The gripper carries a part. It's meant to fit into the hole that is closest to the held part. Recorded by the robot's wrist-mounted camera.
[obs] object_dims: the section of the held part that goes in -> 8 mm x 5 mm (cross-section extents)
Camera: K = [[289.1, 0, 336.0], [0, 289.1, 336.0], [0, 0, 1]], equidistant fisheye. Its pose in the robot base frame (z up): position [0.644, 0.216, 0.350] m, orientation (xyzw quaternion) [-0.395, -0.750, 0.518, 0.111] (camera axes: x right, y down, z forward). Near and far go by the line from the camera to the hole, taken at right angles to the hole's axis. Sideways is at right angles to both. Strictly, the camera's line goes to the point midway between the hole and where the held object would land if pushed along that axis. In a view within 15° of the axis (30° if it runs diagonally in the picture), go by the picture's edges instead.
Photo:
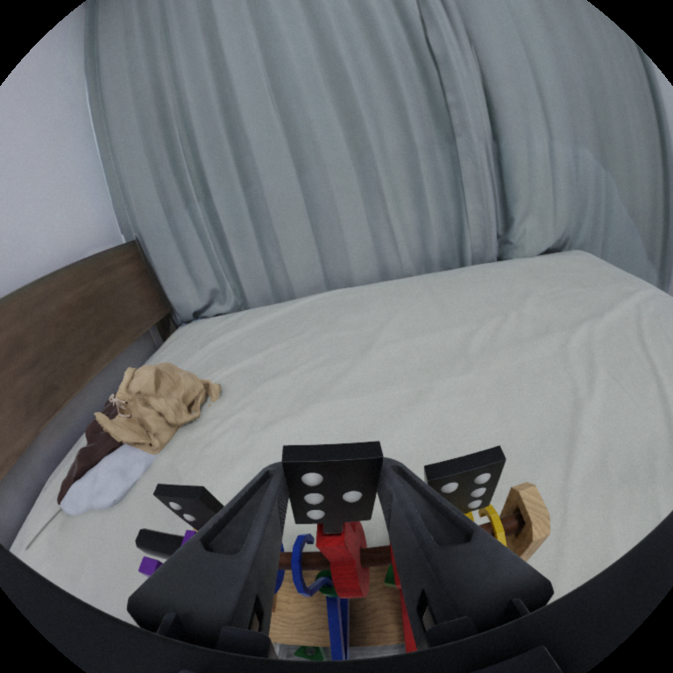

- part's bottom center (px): (332, 530)
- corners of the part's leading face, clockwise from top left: (324, 527), (340, 526), (341, 533), (325, 534)
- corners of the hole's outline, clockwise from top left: (320, 524), (340, 522), (340, 535), (320, 536)
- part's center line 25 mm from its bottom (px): (332, 504)
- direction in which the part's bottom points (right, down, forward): [-0.01, 0.89, 0.45]
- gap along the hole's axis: 12 mm
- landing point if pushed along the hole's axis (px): (339, 539)
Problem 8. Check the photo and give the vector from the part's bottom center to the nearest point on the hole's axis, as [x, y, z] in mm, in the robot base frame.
[-1.5, -7.4, 0.0]
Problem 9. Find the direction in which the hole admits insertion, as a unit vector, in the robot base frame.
[0.00, 0.00, -1.00]
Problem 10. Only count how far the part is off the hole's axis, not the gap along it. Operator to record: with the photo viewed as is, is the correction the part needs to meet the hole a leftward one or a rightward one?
Leftward
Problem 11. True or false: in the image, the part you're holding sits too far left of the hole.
False
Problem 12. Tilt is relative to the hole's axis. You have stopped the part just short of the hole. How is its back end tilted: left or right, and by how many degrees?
Right, 12°
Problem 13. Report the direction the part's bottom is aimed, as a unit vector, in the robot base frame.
[0.17, -0.18, -0.97]
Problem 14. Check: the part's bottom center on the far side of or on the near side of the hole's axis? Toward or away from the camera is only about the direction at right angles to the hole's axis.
near side
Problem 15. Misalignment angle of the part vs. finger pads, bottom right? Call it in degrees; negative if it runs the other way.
0
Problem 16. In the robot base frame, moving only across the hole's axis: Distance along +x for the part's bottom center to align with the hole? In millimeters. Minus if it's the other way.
-2
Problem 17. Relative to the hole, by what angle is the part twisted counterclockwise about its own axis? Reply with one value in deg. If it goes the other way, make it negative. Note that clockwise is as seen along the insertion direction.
5
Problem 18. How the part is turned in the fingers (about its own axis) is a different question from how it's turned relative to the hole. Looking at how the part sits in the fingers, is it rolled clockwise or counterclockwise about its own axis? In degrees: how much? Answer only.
2° counterclockwise
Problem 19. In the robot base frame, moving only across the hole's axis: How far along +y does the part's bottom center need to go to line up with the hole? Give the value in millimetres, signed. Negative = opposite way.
-7
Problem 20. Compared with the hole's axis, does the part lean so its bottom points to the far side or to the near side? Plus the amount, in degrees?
7° to the far side
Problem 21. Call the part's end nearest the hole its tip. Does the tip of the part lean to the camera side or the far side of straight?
It leans to the far side, by 7°.
